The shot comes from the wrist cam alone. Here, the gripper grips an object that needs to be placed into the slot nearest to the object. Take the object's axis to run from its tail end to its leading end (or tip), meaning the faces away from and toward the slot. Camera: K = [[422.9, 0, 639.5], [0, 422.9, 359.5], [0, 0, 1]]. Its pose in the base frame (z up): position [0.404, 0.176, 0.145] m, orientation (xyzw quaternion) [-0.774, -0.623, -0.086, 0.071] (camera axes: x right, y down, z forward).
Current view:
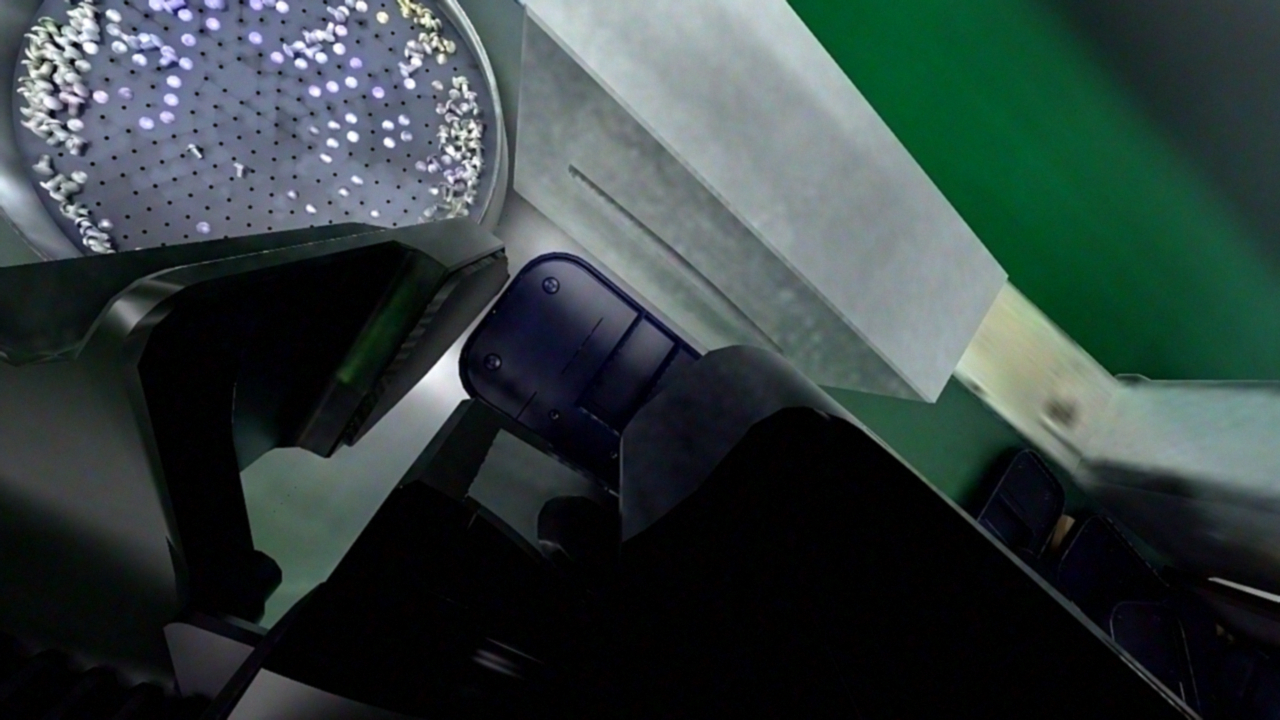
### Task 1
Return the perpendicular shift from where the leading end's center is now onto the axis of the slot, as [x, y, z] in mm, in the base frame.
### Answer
[-2.4, -2.1, 6.2]
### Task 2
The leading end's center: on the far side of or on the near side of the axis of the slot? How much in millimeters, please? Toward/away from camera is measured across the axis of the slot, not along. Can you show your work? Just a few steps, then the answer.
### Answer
Leading end at (662, 323), slot at (689, 271)
Gap along the axis ≈ 12.6 mm
Pushed straight in, it lands at (690, 284)
Its miss has a component of 9.6 px to the far side
Scale that way ≈ 1.44 px/mm
Offset = 9.6 / 1.44 = 6.7 mm
Answer: Far side, 6.7 mm
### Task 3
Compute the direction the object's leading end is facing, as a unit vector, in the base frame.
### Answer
[-0.67, 0.74, -0.01]
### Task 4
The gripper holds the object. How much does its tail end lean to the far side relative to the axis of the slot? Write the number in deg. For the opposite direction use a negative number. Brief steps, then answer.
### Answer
If it were straight, the object would be seen about 77° from end-on
It's seen about 76° from end-on
Its tail end leans 77 - 76 = 1° to the near side, so its leading end points to the far side
Answer: -1
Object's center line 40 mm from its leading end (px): (569, 458)
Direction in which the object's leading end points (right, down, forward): [0.56, -0.81, 0.14]
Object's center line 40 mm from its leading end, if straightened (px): (568, 458)
